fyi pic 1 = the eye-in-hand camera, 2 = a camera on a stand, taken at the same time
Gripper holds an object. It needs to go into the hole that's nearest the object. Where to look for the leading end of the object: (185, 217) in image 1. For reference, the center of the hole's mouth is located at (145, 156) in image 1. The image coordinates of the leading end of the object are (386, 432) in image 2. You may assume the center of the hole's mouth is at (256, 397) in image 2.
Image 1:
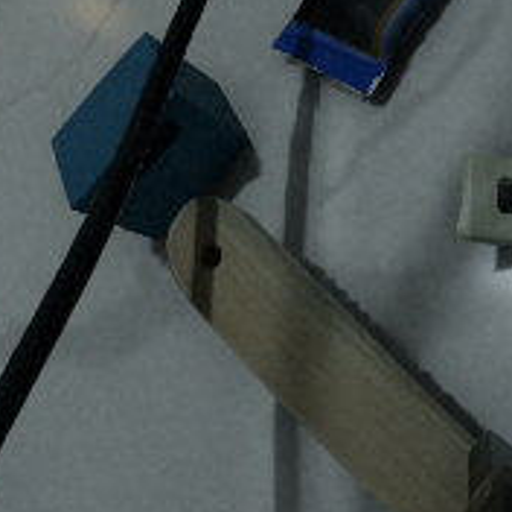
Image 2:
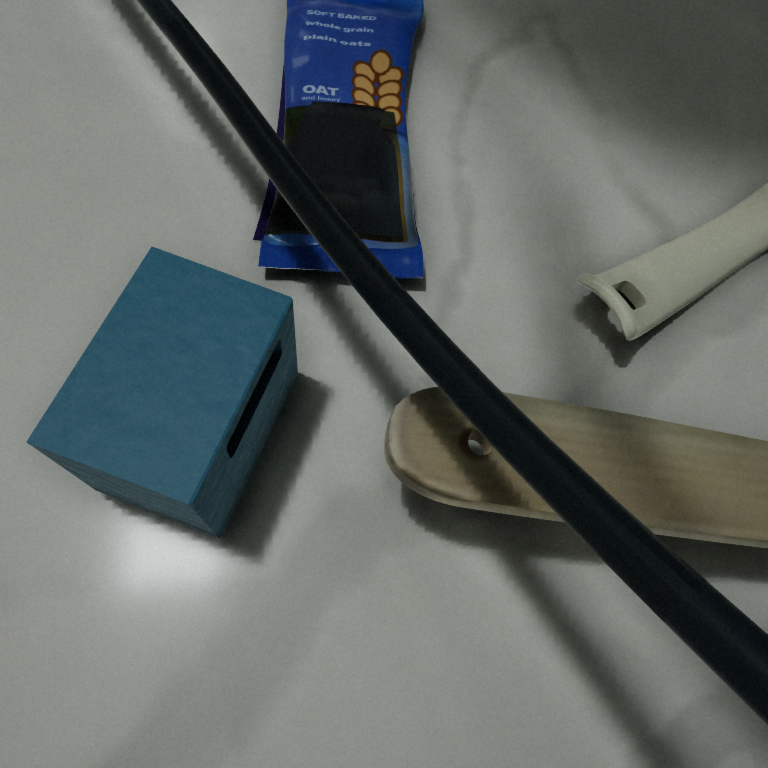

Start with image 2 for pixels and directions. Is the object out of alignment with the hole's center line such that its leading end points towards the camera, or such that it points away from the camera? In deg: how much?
Towards, 5°

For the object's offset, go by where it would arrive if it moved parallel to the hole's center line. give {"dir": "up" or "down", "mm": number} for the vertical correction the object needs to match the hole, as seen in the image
{"dir": "down", "mm": 3.0}

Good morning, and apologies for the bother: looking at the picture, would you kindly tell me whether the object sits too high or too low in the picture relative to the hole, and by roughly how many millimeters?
Too high, by 3.0 mm

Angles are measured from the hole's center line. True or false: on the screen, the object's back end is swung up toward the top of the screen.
True
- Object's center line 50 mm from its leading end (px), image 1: (284, 330)
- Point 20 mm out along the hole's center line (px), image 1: (164, 199)
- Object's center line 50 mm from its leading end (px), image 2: (595, 469)
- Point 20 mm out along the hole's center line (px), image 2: (338, 428)
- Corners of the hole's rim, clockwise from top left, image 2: (280, 336), (282, 354), (231, 460), (225, 447)
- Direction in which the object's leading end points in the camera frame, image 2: [-0.98, -0.18, -0.06]
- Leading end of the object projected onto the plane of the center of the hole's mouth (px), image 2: (262, 386)
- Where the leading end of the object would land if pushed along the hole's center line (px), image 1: (154, 149)
